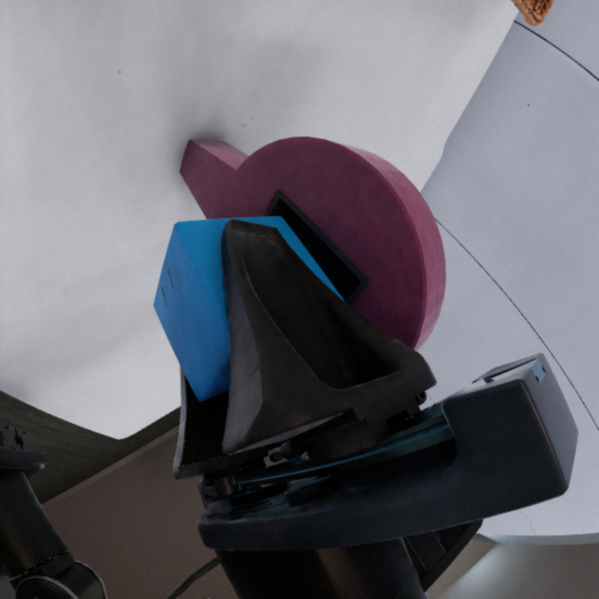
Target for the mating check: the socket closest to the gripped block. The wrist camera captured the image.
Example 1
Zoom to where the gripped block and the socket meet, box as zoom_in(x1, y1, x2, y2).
zoom_in(70, 110, 410, 450)
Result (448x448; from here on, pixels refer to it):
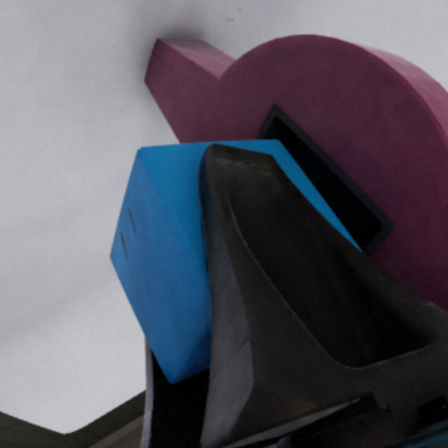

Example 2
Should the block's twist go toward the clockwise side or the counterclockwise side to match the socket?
counterclockwise

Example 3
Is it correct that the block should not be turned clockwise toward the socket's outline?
Yes

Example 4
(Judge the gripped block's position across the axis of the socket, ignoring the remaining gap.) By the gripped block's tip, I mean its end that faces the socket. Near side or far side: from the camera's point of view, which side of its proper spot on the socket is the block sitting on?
Far side

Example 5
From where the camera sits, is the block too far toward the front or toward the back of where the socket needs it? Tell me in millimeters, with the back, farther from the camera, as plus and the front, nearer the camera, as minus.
+2.3 mm

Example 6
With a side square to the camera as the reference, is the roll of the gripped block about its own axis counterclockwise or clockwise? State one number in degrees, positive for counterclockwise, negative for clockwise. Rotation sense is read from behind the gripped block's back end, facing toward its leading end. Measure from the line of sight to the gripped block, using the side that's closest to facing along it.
27

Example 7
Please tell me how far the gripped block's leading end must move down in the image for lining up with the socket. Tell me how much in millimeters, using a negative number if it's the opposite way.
-5.3

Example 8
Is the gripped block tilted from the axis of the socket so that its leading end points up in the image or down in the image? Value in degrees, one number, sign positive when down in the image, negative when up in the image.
4

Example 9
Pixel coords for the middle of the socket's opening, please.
(289, 222)

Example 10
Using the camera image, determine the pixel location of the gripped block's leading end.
(283, 240)

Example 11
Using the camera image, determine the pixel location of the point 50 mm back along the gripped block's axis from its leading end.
(150, 276)

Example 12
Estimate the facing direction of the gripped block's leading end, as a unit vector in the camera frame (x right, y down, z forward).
[0.69, -0.21, 0.69]

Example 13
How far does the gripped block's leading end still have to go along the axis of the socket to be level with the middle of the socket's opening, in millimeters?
3.3 mm

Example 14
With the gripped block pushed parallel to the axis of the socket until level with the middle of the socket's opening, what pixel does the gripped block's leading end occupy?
(289, 238)
